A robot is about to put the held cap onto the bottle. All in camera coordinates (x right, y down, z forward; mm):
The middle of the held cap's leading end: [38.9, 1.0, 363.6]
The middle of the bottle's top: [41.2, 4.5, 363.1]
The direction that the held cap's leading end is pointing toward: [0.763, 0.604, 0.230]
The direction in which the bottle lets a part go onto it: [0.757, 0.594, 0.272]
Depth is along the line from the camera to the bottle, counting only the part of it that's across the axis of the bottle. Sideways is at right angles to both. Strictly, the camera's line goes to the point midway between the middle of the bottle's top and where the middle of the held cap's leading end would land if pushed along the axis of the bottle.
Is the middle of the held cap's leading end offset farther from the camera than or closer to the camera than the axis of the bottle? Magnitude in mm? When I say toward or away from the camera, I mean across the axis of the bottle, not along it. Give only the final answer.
1.6 mm farther

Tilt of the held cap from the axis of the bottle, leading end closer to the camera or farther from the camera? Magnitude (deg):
3° closer

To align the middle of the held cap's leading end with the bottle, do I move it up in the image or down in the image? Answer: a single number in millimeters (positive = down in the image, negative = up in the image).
1.3
